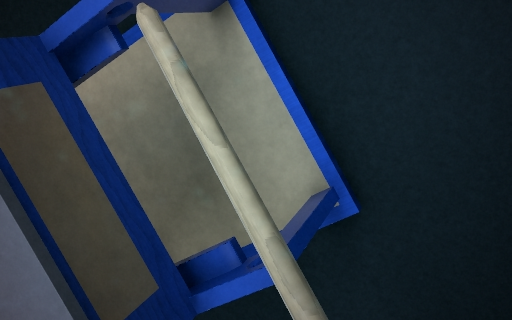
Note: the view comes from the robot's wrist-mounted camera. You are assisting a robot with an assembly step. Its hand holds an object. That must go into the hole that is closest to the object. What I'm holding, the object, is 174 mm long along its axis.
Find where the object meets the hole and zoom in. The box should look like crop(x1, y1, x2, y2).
crop(80, 0, 190, 110)
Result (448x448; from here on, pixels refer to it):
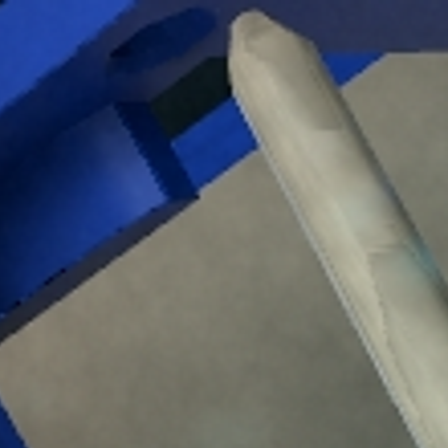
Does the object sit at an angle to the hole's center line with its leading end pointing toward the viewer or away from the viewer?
away
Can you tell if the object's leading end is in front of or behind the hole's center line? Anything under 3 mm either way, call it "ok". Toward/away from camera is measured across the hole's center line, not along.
in front
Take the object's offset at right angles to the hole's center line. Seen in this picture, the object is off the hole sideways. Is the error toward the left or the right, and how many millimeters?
Toward the right, 7.9 mm
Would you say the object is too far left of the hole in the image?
No
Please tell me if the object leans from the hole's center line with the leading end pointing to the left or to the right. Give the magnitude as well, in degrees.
right, 1.3°
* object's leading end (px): [248, 23]
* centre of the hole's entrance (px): [161, 40]
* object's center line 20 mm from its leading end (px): [332, 179]
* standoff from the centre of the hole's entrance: 5.1 mm
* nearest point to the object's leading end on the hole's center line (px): [188, 88]
